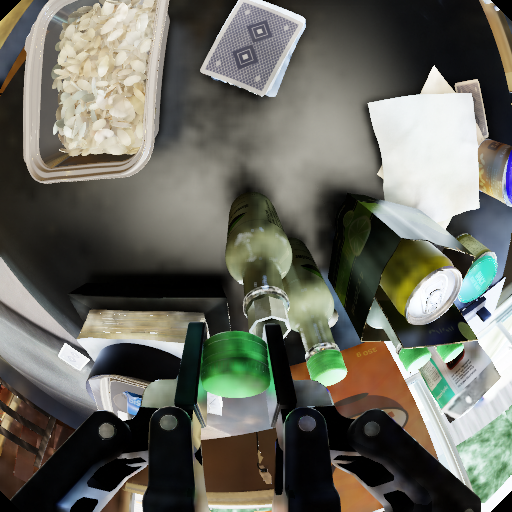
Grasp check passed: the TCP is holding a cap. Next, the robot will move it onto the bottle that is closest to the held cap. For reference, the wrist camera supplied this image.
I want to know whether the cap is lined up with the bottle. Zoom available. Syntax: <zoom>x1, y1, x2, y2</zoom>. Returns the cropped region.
<zoom>140, 220, 360, 440</zoom>
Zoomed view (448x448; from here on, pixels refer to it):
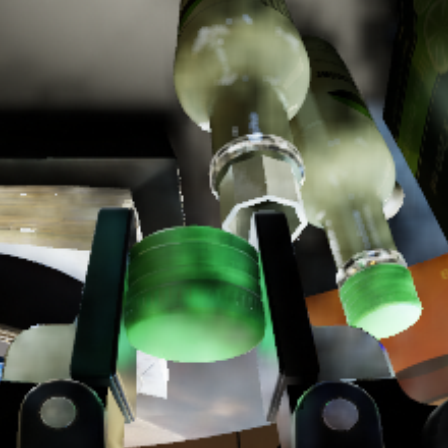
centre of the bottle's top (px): (265, 225)
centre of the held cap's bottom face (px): (193, 259)
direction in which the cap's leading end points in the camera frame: [-0.06, -0.59, 0.81]
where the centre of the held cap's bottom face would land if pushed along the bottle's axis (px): (192, 191)
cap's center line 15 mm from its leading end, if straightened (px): (194, 326)
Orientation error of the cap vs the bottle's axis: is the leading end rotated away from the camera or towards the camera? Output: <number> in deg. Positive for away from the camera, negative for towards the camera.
-5
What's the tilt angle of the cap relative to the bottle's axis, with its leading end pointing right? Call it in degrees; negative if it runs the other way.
1
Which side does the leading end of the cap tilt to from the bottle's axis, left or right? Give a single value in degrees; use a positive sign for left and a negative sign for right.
-1
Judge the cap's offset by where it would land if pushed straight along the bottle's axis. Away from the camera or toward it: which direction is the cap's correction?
Away from the camera.
